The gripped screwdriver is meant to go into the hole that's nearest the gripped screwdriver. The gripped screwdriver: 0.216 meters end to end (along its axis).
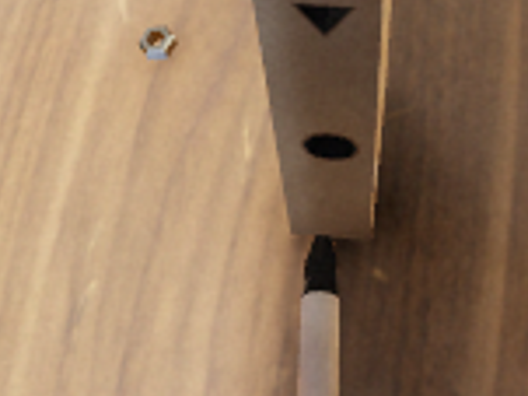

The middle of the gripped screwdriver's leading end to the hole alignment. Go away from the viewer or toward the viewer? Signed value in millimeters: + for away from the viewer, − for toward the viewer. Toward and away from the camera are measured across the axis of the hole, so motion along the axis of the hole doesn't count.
+6
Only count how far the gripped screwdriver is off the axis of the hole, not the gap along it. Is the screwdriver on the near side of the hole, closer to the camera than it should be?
Yes
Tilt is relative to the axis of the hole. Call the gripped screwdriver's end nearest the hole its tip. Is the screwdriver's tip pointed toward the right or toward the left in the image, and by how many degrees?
Toward the left, 5°
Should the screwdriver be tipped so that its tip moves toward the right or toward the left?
Its tip should move toward the right.
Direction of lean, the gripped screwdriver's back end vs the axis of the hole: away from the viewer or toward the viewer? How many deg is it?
6 degrees toward
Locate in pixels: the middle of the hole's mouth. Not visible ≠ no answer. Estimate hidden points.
[330, 147]
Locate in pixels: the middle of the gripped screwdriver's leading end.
[322, 237]
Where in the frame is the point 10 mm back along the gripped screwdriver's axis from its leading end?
[320, 294]
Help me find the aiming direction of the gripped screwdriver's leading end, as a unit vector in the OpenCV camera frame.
[0.03, -0.91, 0.41]
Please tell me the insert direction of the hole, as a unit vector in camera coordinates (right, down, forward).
[0.11, -0.94, 0.31]
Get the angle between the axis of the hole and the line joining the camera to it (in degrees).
62
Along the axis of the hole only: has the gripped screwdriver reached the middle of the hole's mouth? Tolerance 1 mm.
no
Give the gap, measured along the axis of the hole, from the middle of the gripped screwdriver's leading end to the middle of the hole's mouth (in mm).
20
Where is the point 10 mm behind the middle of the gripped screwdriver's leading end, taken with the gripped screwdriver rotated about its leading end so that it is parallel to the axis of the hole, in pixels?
[315, 296]
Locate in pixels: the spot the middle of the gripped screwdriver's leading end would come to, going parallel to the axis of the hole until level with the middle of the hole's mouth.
[334, 131]
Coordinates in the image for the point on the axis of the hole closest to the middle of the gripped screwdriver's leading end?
[317, 250]
